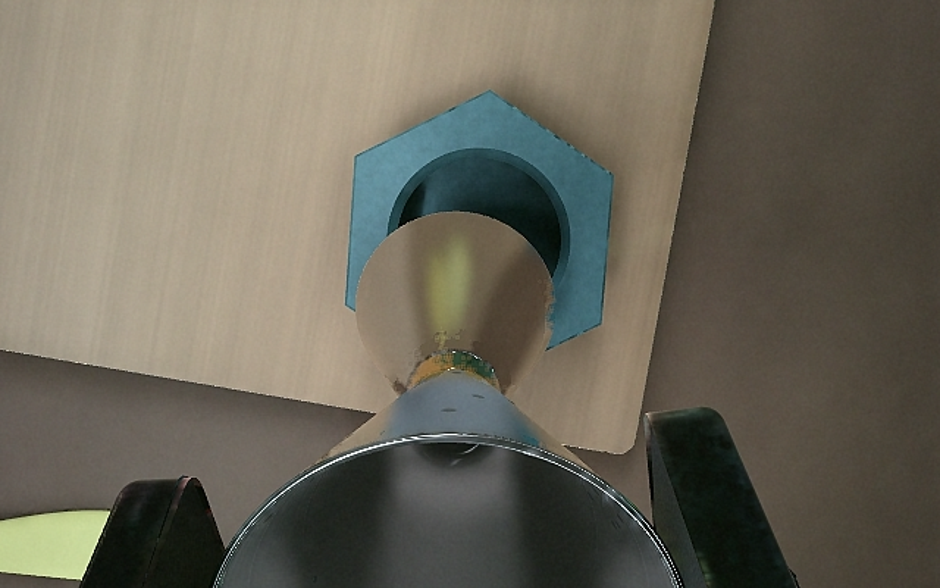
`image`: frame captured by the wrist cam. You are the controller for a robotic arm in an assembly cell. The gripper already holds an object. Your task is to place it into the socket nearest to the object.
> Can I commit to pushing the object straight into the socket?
Not yet. Swing the object's top 13° toward the top of the picture, pivoting on its lower end. Move the object 5 mm right and 15 mm toward the top of the picture. Then push it straight in.
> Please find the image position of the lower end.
(455, 309)
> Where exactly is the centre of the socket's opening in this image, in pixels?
(478, 240)
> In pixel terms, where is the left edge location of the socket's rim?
(386, 240)
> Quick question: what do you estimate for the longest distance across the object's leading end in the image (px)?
200 px
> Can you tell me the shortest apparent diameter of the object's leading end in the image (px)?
190 px
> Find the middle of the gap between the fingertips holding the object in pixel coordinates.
(447, 503)
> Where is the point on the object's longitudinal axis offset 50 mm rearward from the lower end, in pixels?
(453, 396)
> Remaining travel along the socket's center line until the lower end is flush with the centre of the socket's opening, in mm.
Unclear from nearly end-on: about 17 to 39 mm. A side view would help.
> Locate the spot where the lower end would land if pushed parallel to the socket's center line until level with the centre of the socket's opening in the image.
(458, 303)
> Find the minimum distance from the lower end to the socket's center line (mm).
16 mm
